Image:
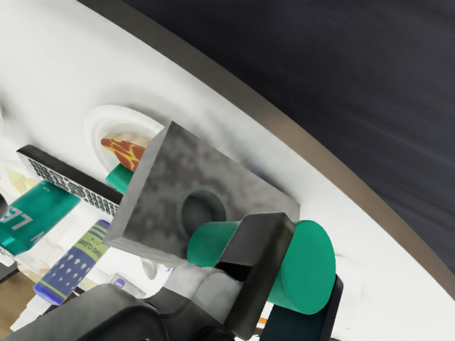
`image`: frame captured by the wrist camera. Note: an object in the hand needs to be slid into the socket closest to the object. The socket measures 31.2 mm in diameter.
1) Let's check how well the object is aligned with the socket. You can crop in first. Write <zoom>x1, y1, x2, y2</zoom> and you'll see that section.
<zoom>140, 131, 350, 341</zoom>
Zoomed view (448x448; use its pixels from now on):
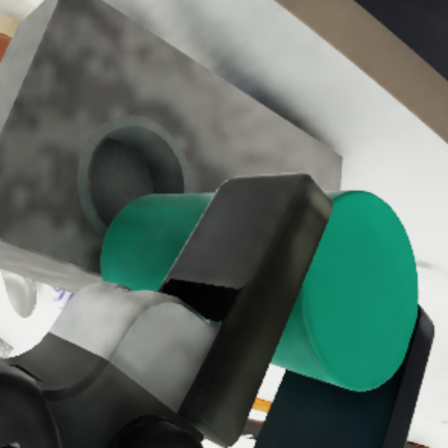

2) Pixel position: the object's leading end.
[154, 256]

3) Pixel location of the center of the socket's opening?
[139, 181]

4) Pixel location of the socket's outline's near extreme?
[88, 189]

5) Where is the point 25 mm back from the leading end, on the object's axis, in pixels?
[221, 265]

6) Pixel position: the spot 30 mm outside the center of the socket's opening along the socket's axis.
[212, 160]

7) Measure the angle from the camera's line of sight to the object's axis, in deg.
34

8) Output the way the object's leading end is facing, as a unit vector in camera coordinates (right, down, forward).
[-0.60, 0.17, 0.78]

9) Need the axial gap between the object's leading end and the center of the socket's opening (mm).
10

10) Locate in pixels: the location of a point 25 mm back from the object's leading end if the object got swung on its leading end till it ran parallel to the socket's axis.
[223, 248]

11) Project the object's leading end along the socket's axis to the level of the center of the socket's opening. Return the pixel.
[132, 258]

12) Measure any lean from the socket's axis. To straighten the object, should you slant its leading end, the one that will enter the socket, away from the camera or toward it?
toward

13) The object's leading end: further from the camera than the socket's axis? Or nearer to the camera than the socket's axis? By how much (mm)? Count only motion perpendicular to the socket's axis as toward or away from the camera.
6 mm nearer

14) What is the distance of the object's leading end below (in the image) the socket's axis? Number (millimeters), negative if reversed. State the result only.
19

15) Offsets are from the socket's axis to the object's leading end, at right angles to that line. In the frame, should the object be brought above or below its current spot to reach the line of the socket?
Above

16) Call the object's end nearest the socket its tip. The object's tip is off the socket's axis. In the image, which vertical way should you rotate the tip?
Down

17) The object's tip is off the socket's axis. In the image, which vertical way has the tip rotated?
Up

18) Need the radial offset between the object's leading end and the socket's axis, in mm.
20
